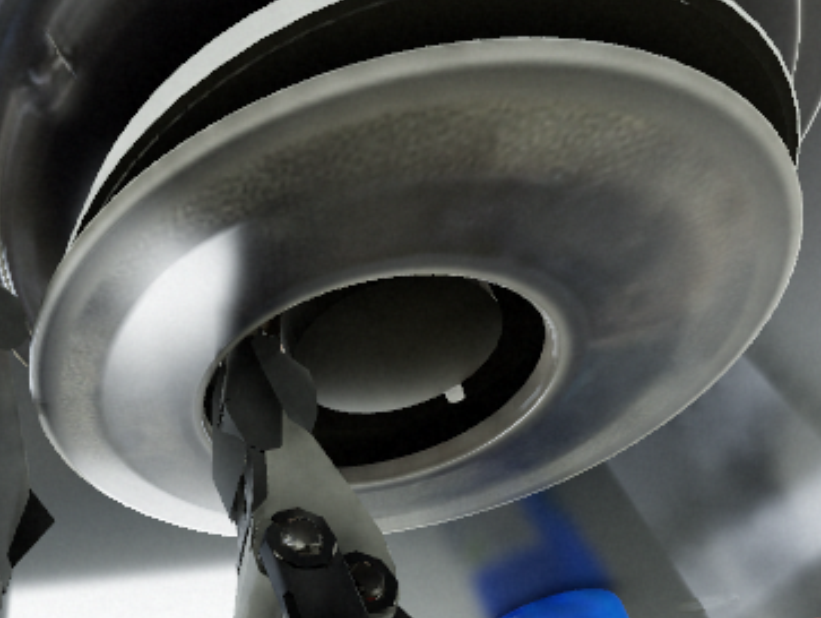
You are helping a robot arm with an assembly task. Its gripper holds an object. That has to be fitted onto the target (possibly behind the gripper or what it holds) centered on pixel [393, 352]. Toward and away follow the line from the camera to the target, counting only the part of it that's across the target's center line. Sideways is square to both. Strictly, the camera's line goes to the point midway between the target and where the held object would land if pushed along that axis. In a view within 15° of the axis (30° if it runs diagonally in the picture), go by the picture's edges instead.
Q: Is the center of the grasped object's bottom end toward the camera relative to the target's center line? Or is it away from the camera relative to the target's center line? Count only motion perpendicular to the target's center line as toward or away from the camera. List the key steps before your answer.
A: Leading end at (363,383), target at (393,352)
Gap along the axis ≈ 2.4 mm
Pushed straight on, it lands at (359,374)
Its miss has a component of 10.7 px away from the camera
Scale that way ≈ 3.05 px/mm
Offset = 10.7 / 3.05 = 3.5 mm
Answer: Away

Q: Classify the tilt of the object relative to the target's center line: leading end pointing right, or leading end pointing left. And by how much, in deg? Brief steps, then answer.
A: Leading end at (363,383)
10 mm back along its center line: (376,423)
If it were straight, that would be at (377,423)
The difference has a component of 1.2 px left
At about 5.48 px/mm, that's 1.2 / 5.48 = 0.2 mm
Its tail end leans asin(0.2 / 10) = 1° that way, so its leading end points right
Answer: Right, 1°

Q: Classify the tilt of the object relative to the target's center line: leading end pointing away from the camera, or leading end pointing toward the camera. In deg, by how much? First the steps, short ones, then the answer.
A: Leading end at (363,383)
10 mm back along its center line: (376,423)
If it were straight, that would be at (377,423)
The difference has a component of 0.4 px away from the camera
At about 2.91 px/mm, that's 0.4 / 2.91 = 0.1 mm
Its tail end leans asin(0.1 / 10) = 1° that way, so its leading end points toward the camera
Answer: Toward, 1°

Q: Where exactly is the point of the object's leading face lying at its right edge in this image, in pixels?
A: (788,253)

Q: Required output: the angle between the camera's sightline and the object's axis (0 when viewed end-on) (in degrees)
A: 54°
